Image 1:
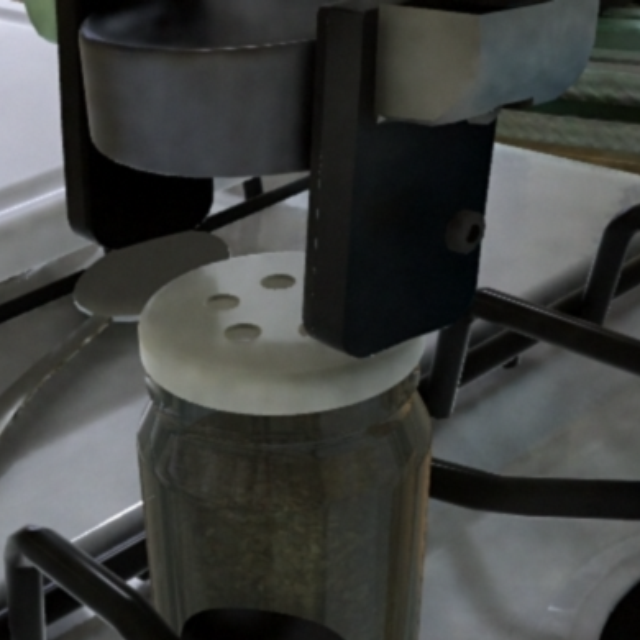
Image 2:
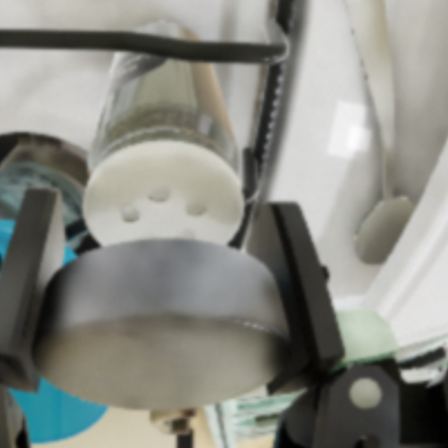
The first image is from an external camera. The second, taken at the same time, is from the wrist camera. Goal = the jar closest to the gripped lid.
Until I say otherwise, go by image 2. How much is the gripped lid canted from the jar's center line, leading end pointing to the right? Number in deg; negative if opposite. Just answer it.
-1.1
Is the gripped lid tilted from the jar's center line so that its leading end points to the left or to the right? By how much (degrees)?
1.1° left
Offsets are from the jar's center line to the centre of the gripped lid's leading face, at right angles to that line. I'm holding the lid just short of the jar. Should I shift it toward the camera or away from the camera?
I should shift it away from the camera.
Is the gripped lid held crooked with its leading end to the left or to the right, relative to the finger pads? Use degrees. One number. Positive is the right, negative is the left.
0.4
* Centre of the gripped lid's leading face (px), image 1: (264, 117)
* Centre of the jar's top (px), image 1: (278, 307)
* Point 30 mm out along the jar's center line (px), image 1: (274, 90)
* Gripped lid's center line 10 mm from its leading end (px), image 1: (261, 35)
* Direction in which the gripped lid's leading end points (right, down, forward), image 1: [0.14, 0.83, 0.54]
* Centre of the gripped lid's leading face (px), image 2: (161, 310)
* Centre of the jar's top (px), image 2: (163, 219)
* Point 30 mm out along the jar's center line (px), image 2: (163, 328)
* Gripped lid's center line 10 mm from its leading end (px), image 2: (161, 356)
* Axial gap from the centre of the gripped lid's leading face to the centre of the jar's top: 27 mm
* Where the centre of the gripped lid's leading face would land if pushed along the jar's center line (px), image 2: (161, 213)
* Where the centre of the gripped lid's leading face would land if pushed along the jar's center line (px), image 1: (269, 314)
